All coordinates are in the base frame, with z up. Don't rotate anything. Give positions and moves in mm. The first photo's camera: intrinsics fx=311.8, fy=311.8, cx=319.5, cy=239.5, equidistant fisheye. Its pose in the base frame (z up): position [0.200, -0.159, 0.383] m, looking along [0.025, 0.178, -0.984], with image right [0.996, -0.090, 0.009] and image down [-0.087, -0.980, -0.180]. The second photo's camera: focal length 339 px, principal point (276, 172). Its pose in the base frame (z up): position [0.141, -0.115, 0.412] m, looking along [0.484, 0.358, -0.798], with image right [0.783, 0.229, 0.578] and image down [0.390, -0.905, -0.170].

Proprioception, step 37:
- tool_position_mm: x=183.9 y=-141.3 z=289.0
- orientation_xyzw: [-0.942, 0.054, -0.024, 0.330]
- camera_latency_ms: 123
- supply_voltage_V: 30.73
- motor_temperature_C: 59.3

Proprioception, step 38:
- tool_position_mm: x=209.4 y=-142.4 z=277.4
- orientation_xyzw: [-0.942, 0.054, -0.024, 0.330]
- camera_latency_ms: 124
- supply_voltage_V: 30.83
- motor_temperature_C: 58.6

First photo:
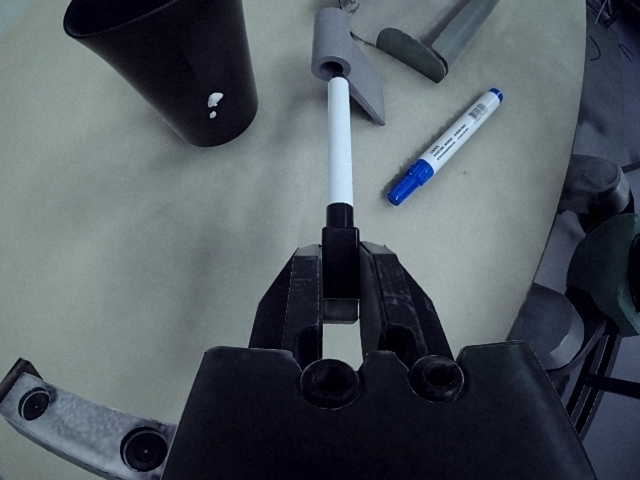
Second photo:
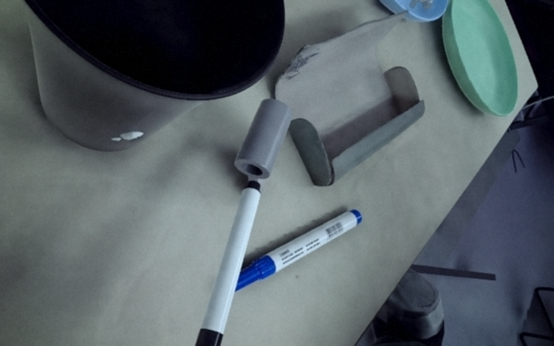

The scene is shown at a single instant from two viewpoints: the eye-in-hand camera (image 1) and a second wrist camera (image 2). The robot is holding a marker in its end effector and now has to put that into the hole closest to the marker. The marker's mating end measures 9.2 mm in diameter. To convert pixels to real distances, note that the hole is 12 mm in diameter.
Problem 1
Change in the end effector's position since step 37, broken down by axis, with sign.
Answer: x=25.5 y=-1.1 z=-11.6
